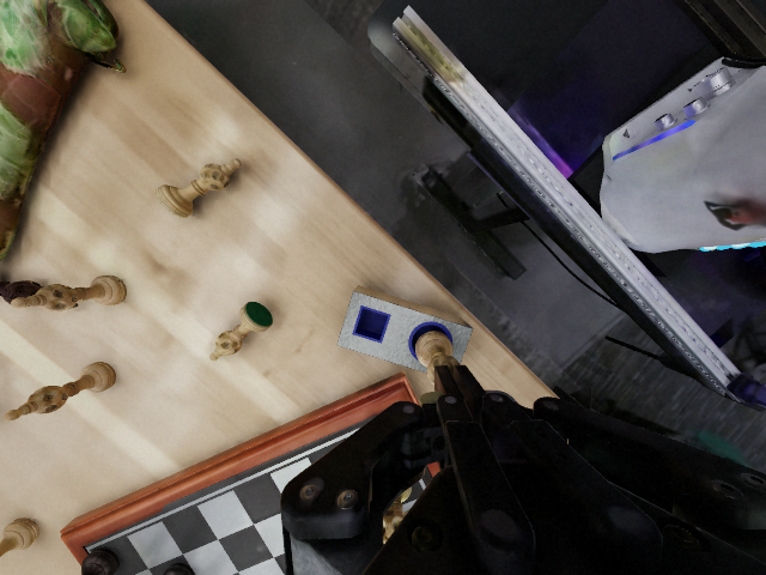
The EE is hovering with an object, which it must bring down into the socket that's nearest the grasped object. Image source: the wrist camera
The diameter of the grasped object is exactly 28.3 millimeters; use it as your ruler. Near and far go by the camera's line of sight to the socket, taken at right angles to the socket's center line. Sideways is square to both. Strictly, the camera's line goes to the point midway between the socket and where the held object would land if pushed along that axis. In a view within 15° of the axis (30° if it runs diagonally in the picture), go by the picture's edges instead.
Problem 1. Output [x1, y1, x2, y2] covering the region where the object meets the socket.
[380, 310, 500, 430]
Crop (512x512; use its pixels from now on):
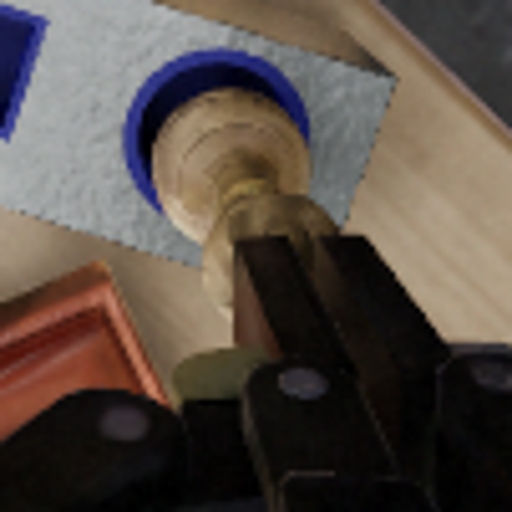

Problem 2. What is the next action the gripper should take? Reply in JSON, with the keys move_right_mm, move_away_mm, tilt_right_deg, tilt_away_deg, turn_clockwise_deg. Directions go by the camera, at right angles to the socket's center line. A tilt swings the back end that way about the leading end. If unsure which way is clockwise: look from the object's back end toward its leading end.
{"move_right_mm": -0.2, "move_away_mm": -4.0, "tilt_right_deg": 0, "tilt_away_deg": -1, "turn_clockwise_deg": 0}

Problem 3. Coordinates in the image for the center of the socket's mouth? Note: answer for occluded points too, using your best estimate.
(216, 140)

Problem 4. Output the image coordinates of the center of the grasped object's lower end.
(227, 161)

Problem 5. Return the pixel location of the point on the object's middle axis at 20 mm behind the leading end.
(247, 204)

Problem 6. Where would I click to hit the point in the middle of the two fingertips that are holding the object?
(296, 300)

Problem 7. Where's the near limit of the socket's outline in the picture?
(183, 69)

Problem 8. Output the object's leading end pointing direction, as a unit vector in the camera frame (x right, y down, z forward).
[0.01, -0.14, 0.99]

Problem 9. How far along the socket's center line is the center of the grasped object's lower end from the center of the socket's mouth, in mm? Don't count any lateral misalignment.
Unclear at this size: roughly 0 to 17 mm. A closer look would settle it.

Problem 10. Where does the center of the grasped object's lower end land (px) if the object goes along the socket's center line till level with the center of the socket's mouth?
(226, 158)

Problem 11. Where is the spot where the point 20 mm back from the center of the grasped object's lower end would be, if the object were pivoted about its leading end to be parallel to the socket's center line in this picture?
(246, 202)
